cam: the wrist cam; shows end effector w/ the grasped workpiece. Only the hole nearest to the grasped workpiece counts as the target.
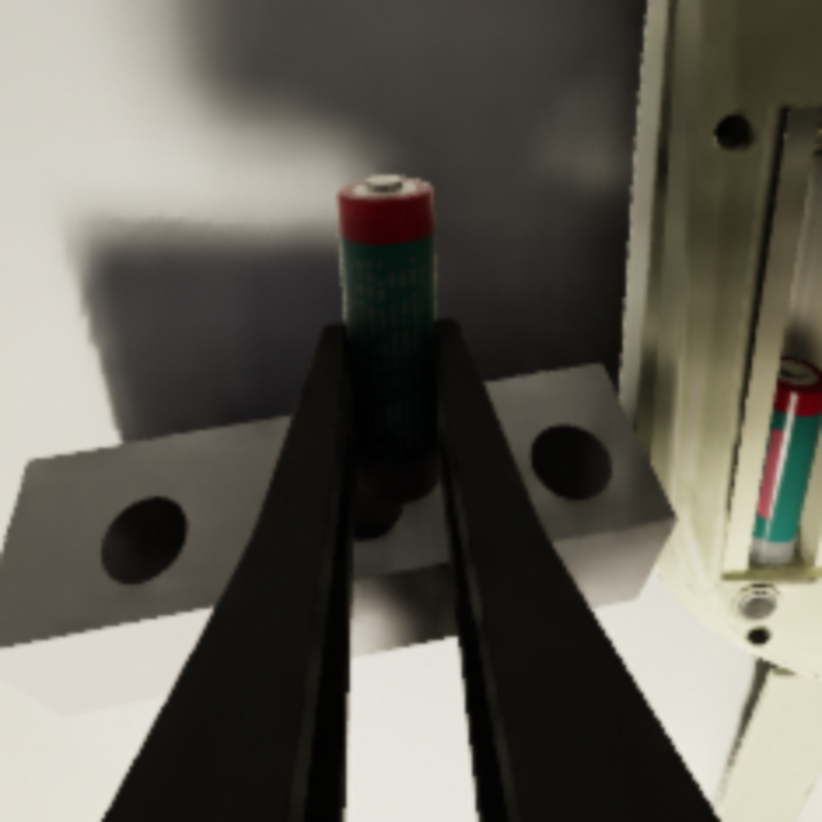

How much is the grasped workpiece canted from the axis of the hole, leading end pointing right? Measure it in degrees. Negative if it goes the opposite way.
-3.6
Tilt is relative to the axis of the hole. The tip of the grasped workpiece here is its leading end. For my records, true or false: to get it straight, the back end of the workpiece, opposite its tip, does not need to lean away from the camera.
True
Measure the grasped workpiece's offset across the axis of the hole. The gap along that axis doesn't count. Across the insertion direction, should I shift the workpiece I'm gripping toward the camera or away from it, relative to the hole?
I should shift it away from the camera.
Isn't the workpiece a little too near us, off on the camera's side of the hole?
Yes
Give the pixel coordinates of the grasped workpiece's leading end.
(398, 475)
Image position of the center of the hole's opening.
(364, 498)
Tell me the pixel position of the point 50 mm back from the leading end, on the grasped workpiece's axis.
(384, 181)
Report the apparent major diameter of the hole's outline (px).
84 px
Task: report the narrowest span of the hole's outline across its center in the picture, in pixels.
78 px
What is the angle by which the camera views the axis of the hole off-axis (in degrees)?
25.6°
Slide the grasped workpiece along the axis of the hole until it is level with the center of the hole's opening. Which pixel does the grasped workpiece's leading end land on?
(403, 530)
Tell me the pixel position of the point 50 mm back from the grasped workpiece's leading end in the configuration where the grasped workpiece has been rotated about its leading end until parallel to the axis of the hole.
(378, 263)
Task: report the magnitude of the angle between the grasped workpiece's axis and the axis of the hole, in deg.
24.3°
